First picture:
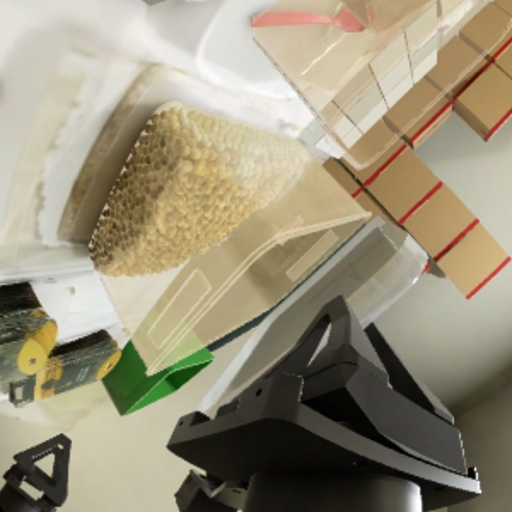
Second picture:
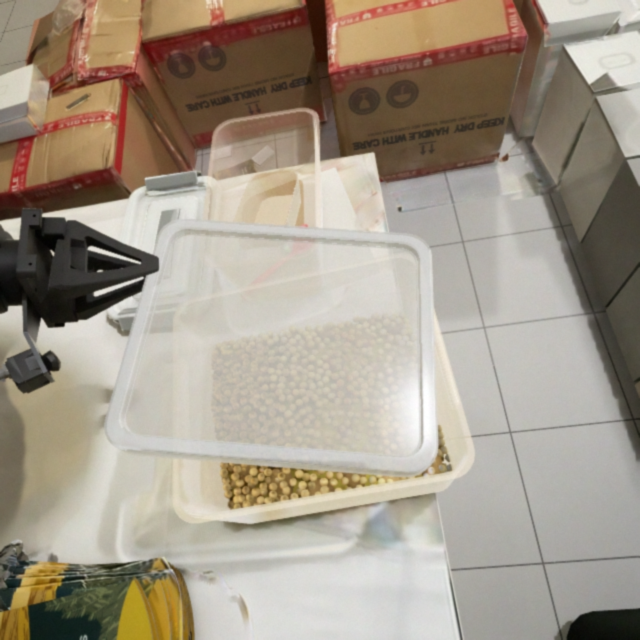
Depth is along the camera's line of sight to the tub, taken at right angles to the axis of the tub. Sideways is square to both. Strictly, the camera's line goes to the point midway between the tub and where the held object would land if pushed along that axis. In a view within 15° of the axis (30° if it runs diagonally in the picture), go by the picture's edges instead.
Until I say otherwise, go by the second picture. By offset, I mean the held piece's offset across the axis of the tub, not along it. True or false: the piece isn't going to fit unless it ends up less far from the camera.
True
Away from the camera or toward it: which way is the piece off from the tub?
away
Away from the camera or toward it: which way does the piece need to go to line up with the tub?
toward
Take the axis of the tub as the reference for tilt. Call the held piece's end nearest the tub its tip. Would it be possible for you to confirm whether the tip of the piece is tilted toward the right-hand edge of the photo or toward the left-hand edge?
It is tilted toward the left-hand edge.
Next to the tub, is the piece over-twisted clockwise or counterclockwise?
clockwise
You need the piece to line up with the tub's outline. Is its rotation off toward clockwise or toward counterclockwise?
It's off toward clockwise.
